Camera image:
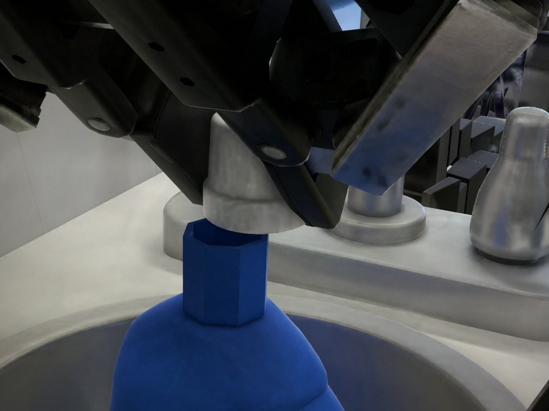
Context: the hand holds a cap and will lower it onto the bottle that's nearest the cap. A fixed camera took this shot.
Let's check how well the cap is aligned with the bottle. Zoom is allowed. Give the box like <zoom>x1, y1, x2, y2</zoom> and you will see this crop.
<zoom>150, 80, 400, 330</zoom>
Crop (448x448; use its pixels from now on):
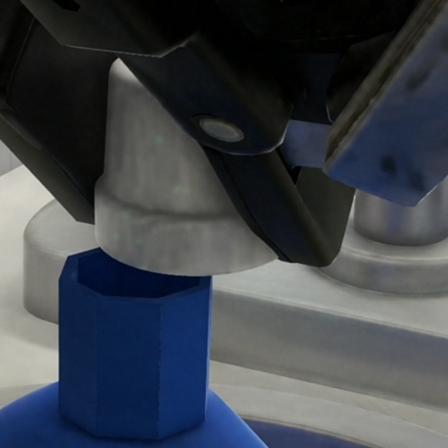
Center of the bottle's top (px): (137, 271)
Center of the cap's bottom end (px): (194, 235)
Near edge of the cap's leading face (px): (195, 277)
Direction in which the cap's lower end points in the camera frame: [-0.02, 0.92, 0.39]

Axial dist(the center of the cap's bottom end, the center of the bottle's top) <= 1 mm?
No
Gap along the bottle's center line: 3.4 mm
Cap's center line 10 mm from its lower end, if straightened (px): (196, 162)
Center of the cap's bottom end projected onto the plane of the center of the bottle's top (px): (194, 260)

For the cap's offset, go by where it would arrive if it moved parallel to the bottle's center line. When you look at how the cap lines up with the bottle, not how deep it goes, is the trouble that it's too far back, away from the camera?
Yes

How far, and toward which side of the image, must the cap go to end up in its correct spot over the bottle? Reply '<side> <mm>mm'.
left 7.2mm

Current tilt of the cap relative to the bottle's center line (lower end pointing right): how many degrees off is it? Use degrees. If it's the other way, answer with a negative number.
1

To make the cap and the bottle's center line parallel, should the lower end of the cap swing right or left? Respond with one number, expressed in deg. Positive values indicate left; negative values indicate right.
1

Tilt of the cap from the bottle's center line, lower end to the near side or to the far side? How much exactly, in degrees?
1° to the far side

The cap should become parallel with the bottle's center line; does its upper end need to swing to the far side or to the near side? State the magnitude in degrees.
1° to the far side
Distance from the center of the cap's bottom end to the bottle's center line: 8.1 mm
